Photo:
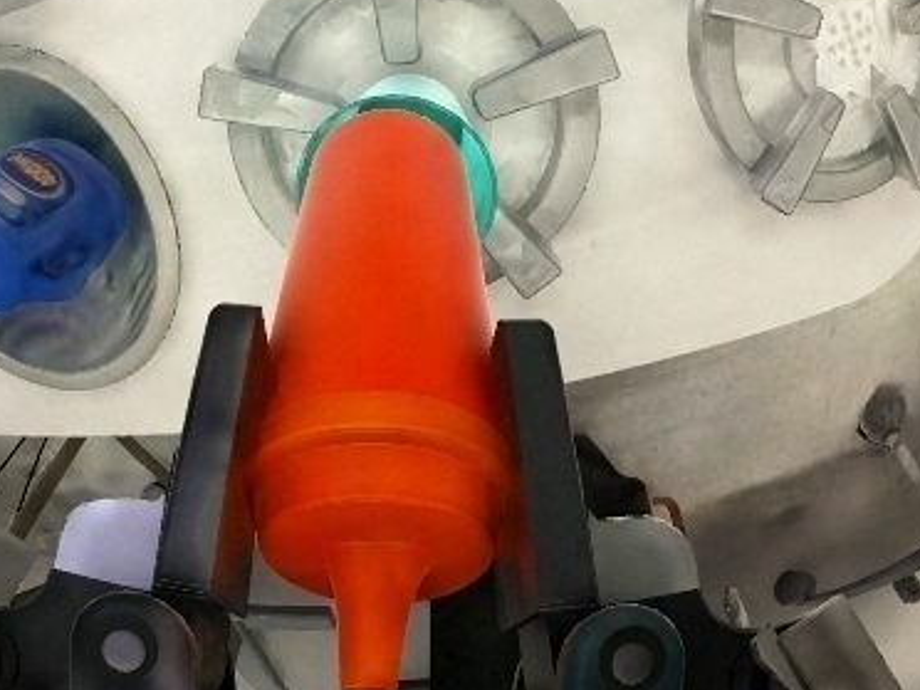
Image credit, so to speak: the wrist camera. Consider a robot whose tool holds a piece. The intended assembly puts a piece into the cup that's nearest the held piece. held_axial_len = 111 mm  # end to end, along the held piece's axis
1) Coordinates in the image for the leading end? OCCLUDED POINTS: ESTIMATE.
(388, 178)

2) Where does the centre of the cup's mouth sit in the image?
(395, 195)

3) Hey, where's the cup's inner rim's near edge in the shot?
(415, 101)

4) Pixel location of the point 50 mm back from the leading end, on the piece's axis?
(383, 326)

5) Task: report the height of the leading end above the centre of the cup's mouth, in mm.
4.0 mm

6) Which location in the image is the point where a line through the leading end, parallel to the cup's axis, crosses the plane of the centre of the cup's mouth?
(389, 173)

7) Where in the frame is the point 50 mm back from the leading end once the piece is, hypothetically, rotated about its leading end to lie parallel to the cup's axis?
(366, 273)

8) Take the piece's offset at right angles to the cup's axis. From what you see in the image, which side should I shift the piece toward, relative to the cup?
The right

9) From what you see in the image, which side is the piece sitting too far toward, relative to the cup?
The left

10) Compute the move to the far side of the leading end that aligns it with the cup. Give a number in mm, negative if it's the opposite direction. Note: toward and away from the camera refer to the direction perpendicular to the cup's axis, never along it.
5.1

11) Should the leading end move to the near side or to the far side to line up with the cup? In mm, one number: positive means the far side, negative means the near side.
5.1

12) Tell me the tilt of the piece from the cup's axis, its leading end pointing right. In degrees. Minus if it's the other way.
-5

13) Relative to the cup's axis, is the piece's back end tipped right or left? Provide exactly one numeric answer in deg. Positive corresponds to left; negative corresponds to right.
-5

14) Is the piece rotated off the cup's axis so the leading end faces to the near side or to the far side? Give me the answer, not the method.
near side
